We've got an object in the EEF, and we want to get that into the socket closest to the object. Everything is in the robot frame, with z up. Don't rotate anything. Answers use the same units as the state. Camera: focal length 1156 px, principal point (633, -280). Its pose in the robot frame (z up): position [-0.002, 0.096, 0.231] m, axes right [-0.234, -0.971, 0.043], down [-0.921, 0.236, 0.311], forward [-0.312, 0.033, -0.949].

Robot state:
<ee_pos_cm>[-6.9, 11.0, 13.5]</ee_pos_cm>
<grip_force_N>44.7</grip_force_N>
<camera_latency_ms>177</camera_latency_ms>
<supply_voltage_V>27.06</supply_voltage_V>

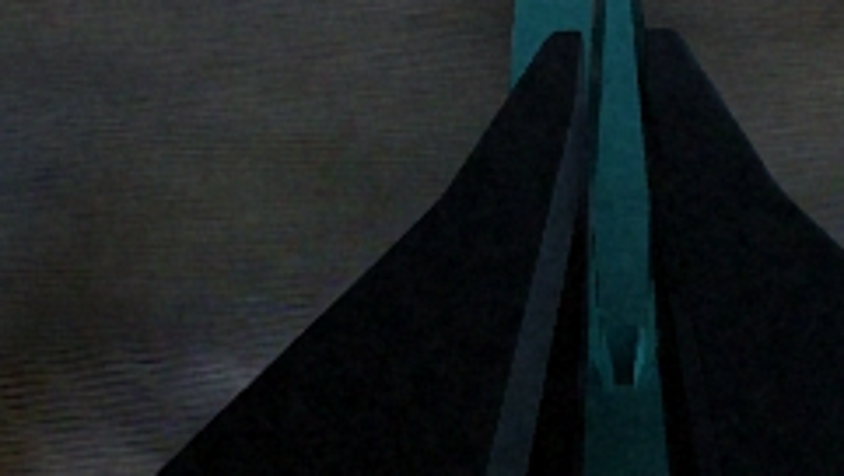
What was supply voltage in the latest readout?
27.06 V
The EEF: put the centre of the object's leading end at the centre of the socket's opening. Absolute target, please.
[-7.6, 11.5, 12.4]
